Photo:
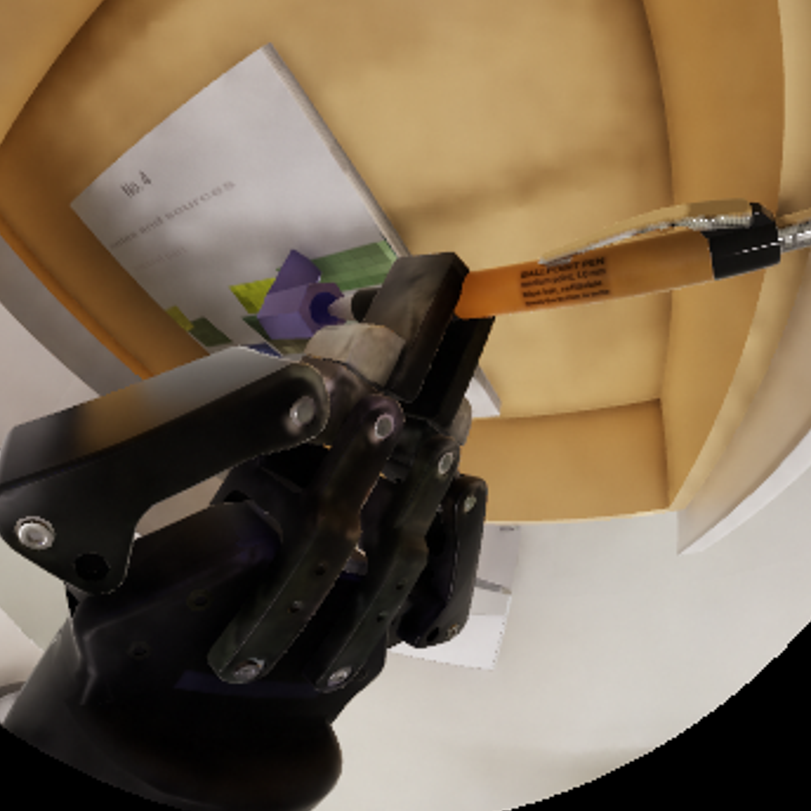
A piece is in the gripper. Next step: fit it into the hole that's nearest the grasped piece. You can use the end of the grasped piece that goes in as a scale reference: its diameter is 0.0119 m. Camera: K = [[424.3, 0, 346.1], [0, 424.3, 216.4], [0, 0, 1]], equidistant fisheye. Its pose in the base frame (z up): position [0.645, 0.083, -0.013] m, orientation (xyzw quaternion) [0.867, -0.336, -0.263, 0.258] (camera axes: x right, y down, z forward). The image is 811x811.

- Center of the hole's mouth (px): [325, 309]
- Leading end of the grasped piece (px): [331, 309]
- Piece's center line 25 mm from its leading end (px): [383, 304]
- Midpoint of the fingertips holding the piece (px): [449, 281]
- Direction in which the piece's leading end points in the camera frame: [-0.64, 0.22, 0.74]
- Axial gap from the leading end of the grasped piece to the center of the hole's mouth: 9.1 mm
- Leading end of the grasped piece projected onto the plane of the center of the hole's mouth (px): [318, 311]
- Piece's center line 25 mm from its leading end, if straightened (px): [374, 303]
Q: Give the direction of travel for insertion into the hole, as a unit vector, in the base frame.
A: [-0.96, 0.00, -0.28]
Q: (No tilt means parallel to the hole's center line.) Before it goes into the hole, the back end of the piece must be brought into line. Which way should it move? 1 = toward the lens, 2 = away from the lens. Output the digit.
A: 1
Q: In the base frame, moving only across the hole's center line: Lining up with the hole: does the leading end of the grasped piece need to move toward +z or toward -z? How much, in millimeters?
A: 2.1 mm -z
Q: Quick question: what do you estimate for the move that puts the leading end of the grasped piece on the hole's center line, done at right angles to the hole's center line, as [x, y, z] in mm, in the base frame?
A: [0.6, -1.8, -2.1]
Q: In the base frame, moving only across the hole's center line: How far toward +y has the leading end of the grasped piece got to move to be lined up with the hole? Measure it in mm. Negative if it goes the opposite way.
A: -1.8
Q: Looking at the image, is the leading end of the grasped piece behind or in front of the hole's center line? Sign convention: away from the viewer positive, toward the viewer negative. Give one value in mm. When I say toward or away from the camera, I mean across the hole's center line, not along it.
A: -2.8
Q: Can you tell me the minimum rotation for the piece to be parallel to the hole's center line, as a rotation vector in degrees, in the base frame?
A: [-2, -3, 7]
